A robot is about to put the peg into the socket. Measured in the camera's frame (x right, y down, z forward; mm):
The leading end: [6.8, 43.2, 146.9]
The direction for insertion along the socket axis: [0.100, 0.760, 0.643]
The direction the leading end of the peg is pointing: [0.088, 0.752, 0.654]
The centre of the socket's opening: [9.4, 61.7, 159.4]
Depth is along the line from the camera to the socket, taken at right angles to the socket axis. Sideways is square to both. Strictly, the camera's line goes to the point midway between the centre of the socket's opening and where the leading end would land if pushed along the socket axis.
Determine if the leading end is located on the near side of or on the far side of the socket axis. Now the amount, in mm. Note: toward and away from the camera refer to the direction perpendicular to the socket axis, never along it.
2 mm to the far side

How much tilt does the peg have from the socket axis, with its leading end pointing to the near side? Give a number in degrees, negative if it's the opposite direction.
-0.8

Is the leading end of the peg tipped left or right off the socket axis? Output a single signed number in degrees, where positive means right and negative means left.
-0.6
